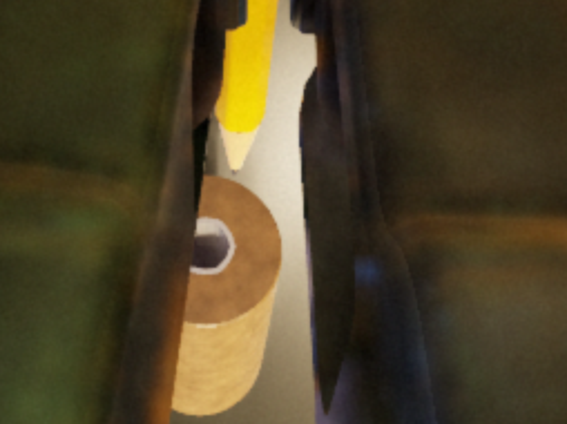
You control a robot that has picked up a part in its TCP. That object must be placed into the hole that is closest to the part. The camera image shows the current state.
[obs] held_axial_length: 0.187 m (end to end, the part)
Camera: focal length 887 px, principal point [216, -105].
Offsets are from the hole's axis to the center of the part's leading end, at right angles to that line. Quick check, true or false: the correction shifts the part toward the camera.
True

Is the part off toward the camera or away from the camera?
away from the camera

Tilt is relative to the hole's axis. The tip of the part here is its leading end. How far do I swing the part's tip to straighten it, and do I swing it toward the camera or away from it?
4°, away from the camera

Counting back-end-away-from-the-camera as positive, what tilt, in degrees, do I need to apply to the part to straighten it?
-4 degrees
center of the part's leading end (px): [234, 174]
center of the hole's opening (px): [205, 245]
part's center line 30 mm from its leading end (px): [244, 58]
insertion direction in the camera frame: [-0.03, 0.71, 0.70]
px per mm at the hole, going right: 6.1
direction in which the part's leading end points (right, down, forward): [-0.03, 0.76, 0.65]
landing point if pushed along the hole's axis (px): [232, 200]
